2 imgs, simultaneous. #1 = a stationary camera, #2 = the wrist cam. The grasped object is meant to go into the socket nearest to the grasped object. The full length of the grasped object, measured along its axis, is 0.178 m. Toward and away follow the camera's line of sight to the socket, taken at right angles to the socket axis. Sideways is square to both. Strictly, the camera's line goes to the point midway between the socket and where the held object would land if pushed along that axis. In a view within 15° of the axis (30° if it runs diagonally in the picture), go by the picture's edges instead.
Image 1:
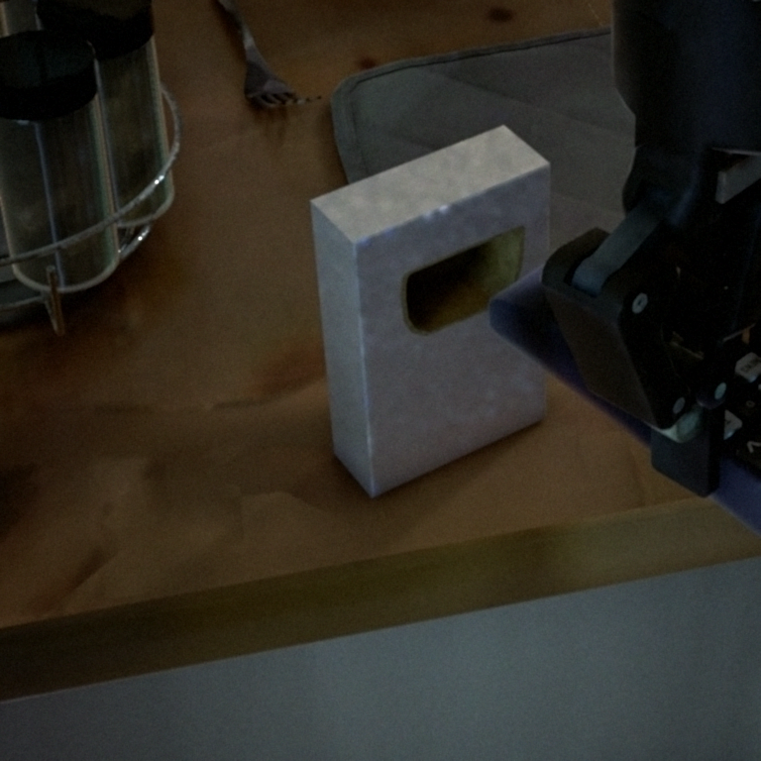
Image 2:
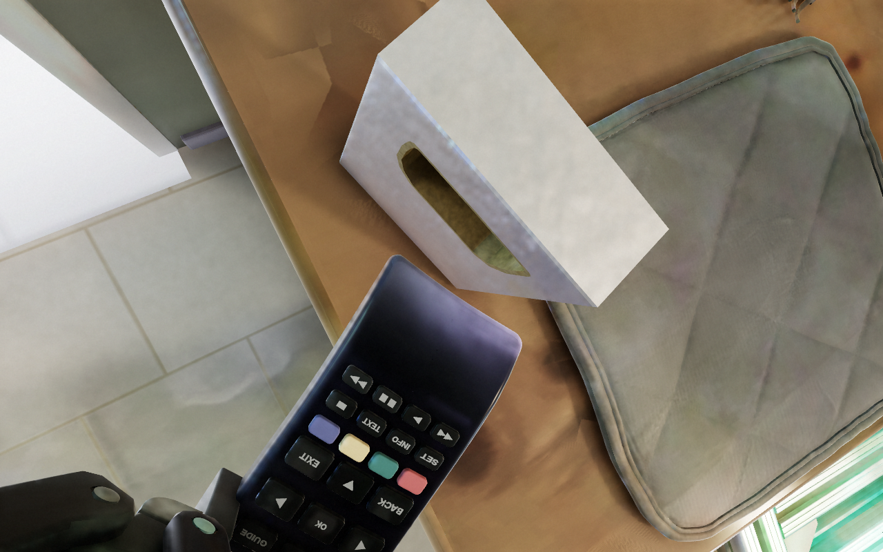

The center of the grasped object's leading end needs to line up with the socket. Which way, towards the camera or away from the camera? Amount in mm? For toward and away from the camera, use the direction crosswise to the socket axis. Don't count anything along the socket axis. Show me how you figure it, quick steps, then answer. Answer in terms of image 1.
Image 1: leading end at [530, 281], socket at [463, 284]
Image 2: leading end at [459, 293], socket at [456, 214]
Let g be the gap along the axis, d the offset away from image 1's camera, and s the offset downward in image 1
s ≈ -15.7 mm
In image 1 it looks 14.8 mm out along the axis: 0.75 g + 0.66 d + 0.01 s = 14.8
In image 2 it looks 14.4 mm out along the axis: 0.96 g + 0.24 d + 0.12 s = 14.4
Solving: g = 15.8 mm, d = 4.7 mm
=> Towards, 4.7 mm

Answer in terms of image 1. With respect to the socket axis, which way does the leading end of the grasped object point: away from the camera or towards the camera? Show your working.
Leading end at [530, 281]
50 mm back along its center line: [644, 367]
If it were straight, that would be at [621, 365]
The difference has a component of 21.4 px away from the camera
At about 1.87 px/mm, that's 21.4 / 1.87 = 11.4 mm
Its rear end leans asin(11.4 / 50) = 13° that way, so its leading end points towards the camera
=> Towards

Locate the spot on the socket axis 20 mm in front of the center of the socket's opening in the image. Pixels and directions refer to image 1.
[497, 316]

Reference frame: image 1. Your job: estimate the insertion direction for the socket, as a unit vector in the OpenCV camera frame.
[-0.51, -0.56, 0.66]

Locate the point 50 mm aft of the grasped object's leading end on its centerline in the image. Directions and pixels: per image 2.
[356, 440]

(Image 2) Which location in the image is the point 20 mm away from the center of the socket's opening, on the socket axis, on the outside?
[406, 263]

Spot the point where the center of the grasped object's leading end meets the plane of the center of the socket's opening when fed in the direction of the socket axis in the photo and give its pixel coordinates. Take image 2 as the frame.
[498, 254]

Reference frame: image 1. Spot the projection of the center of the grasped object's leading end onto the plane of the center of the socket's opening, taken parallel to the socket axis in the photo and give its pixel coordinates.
[503, 256]

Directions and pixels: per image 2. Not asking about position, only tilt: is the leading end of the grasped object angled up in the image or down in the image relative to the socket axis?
Up

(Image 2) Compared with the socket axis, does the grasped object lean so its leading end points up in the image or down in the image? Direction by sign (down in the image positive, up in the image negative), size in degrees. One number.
-10
